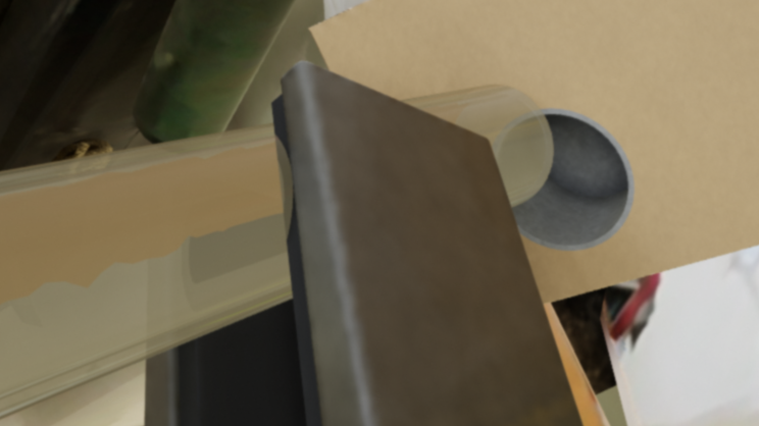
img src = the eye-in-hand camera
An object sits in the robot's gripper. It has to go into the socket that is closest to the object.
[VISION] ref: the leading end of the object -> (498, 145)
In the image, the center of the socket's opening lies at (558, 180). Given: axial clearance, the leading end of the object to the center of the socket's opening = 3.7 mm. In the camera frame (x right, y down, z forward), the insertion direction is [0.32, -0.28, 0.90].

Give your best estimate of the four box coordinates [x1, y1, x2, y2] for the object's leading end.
[446, 84, 554, 206]

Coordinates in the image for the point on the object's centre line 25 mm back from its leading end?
(409, 171)

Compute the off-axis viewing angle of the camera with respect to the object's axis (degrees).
30°

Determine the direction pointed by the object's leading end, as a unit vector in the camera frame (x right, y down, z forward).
[0.47, -0.07, 0.88]

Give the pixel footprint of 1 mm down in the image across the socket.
5.8

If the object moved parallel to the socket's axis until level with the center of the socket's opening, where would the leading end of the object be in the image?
(506, 137)

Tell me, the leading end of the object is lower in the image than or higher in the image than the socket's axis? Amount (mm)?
higher, 6.3 mm

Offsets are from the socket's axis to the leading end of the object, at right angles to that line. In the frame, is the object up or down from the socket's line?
It's up from the line in the frame.

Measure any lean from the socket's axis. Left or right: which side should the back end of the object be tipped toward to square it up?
Right

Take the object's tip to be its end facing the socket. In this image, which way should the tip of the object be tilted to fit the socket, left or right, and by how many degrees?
Left, 9 degrees

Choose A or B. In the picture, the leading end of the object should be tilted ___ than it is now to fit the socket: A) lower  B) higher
B

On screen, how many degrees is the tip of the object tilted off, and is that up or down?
11°, down

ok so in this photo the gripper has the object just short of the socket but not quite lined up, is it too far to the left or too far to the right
too far to the left
